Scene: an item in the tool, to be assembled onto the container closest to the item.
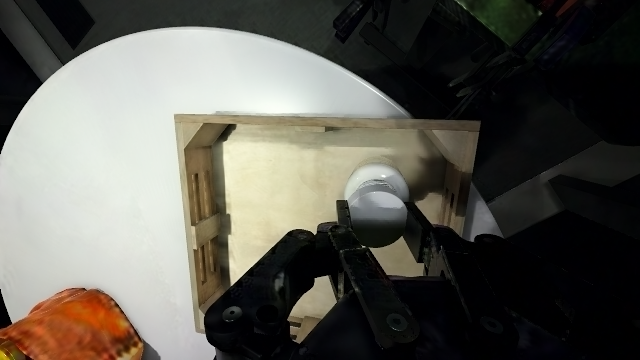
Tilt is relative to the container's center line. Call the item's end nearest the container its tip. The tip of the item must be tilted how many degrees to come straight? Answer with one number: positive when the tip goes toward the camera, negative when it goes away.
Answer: -6.6°
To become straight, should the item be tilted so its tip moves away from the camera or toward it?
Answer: It should be tilted so its tip moves away from the camera.
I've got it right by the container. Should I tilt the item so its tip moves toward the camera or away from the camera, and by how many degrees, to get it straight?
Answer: Tip away from the camera, 6.6°
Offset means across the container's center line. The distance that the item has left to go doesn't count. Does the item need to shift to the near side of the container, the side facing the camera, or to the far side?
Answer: far
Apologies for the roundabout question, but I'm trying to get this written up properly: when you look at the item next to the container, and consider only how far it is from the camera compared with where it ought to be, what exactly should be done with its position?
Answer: Move it farther from the camera
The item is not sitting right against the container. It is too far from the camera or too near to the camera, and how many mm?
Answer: Too near to the camera, by 4.5 mm.
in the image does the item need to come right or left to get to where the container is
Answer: right
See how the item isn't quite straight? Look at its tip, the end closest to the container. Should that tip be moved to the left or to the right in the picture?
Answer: Right
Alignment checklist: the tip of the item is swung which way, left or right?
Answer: left
